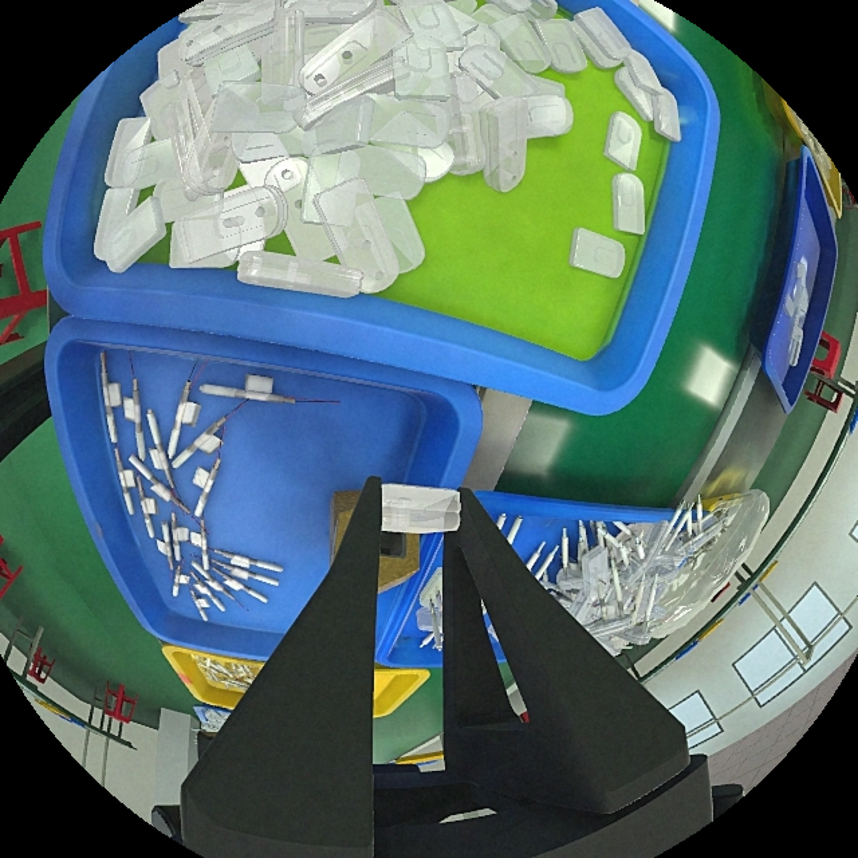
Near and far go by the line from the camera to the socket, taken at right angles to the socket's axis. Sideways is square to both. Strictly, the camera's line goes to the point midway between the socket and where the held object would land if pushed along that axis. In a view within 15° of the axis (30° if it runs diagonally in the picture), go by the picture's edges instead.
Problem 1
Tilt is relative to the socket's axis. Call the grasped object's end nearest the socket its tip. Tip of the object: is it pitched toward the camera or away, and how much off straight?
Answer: Away, 19°

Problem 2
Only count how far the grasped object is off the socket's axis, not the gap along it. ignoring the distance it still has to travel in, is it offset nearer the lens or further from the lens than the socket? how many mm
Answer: nearer the lens, 2.8 mm

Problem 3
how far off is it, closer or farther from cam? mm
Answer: closer, 2.8 mm
